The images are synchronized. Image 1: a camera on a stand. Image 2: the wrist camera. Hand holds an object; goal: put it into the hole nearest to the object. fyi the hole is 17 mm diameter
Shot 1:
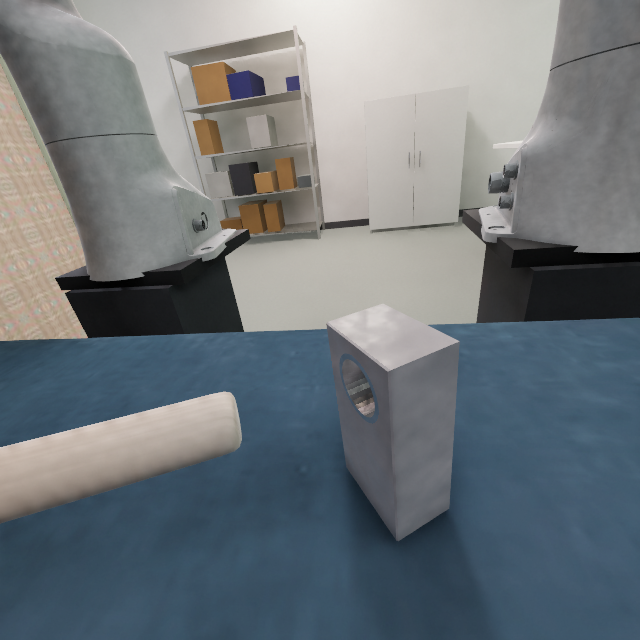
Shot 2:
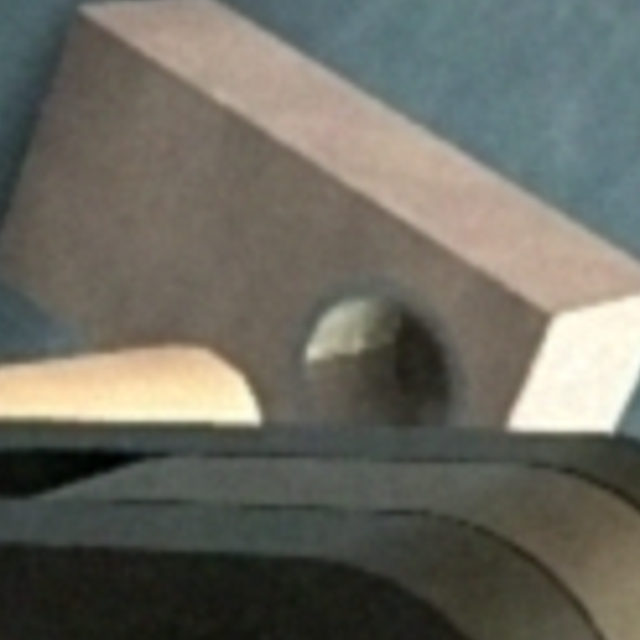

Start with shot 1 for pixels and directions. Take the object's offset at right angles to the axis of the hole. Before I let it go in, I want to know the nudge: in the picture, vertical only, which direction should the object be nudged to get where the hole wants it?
Down
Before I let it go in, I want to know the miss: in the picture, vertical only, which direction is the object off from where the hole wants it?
Up
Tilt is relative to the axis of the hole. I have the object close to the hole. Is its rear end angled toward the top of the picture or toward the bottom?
Top
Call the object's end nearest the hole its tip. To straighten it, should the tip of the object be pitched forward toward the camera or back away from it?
The tip should be pitched back away from the camera.
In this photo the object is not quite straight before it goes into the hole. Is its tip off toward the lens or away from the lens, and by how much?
Toward the lens, 4°
